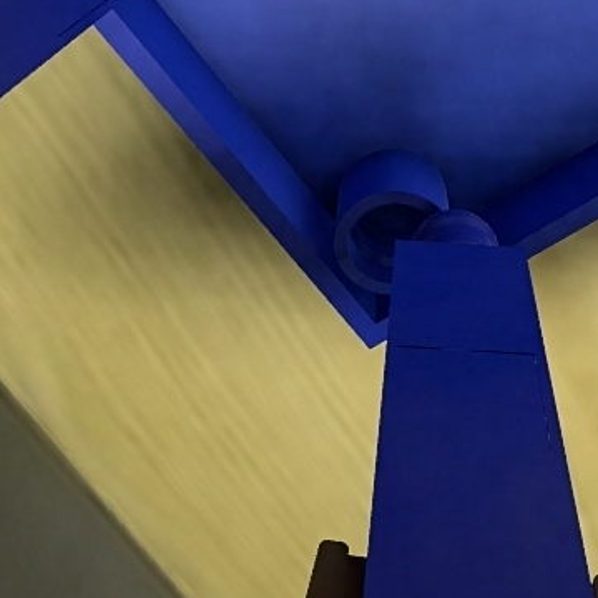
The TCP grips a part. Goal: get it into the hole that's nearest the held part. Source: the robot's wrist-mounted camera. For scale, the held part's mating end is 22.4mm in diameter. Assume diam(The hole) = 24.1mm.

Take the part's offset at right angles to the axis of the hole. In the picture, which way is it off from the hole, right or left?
right

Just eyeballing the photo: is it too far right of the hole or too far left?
It's too far right.

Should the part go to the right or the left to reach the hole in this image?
The left

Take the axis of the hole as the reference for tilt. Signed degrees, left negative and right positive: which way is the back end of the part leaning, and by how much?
-3.9°
